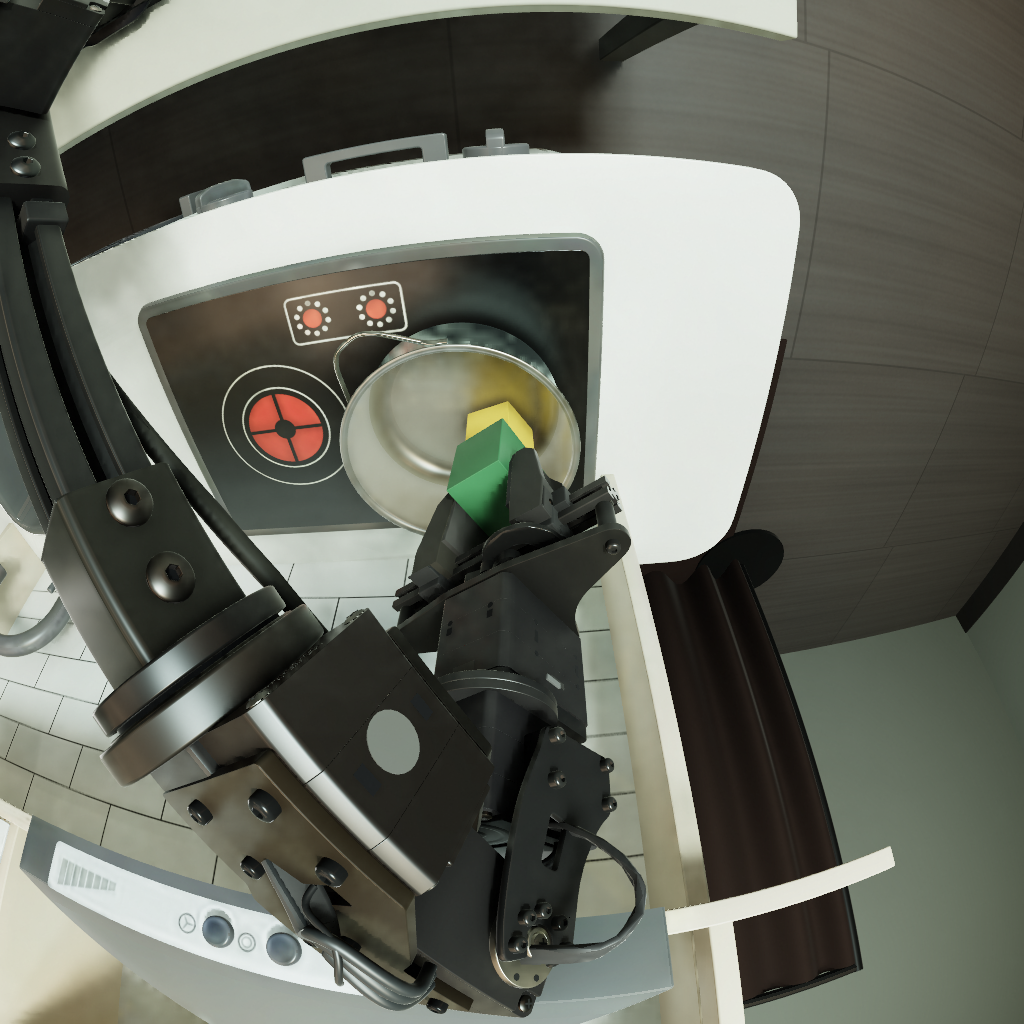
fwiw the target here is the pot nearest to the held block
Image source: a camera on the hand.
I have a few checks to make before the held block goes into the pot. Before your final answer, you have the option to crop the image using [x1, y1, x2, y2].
[200, 150, 780, 730]
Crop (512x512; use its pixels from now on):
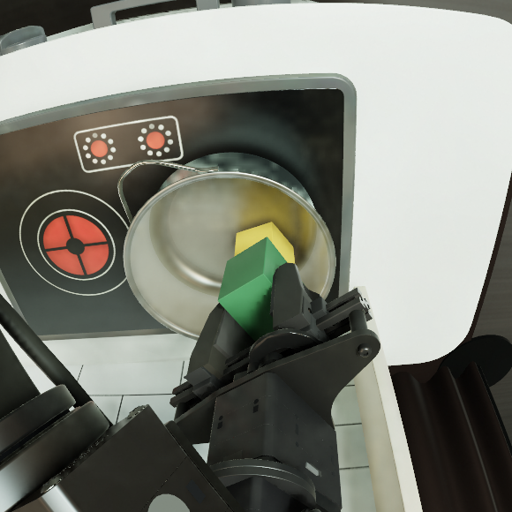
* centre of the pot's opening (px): [228, 271]
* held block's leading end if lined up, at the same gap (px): [227, 284]
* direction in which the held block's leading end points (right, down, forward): [0.03, -0.61, 0.79]

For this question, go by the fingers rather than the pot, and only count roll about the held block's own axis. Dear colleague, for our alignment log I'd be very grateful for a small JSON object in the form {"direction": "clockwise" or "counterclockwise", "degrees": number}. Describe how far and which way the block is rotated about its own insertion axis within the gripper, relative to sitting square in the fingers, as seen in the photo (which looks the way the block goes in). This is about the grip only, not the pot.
{"direction": "clockwise", "degrees": 2}
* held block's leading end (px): [268, 275]

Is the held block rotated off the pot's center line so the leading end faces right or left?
right

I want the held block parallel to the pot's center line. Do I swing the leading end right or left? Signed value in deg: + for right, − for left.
-3
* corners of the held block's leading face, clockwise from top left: [226, 261], [267, 235], [308, 289], [269, 310]
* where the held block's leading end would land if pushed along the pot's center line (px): [267, 262]
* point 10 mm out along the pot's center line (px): [227, 282]

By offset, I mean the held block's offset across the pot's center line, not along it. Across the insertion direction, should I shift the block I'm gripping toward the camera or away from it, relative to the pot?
I should shift it away from the camera.

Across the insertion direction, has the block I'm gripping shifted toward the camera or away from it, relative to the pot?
It has shifted toward the camera.
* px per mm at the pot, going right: 1.8

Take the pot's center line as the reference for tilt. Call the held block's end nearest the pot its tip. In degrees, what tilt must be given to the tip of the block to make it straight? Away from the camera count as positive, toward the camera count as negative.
-5°
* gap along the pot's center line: 11.9 mm

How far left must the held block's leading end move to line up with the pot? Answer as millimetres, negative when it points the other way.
21.8

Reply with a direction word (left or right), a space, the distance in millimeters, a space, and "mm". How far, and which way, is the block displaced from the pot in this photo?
right 21.8 mm
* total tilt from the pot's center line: 6 degrees
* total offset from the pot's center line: 22.9 mm
